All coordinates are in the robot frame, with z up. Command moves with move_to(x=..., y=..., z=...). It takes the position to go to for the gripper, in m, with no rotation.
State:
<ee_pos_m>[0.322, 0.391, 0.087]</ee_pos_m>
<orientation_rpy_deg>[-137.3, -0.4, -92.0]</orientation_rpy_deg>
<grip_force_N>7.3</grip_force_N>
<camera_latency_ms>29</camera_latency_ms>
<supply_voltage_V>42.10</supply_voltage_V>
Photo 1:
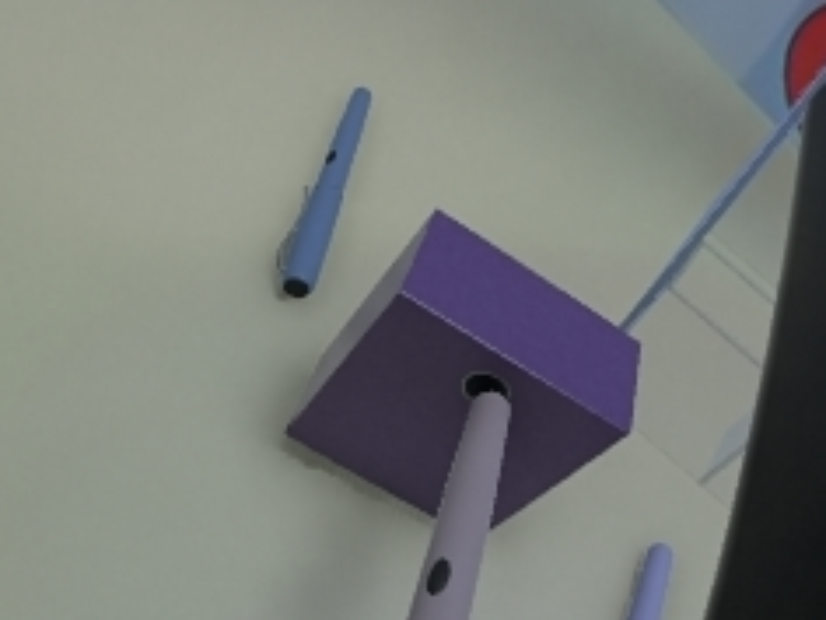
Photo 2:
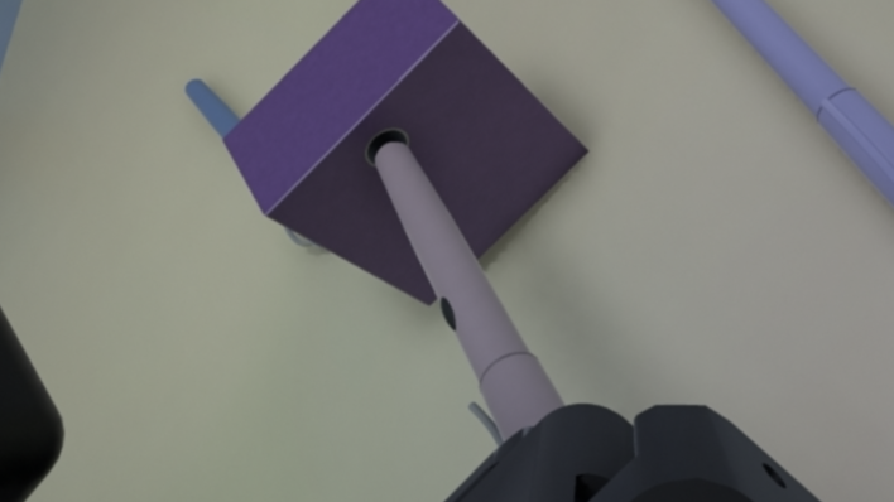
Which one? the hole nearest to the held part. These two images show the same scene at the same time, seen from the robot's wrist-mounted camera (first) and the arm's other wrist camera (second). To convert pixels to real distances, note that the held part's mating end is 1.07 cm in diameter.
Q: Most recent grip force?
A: 7.3 N
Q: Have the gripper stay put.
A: move_to(x=0.322, y=0.391, z=0.087)
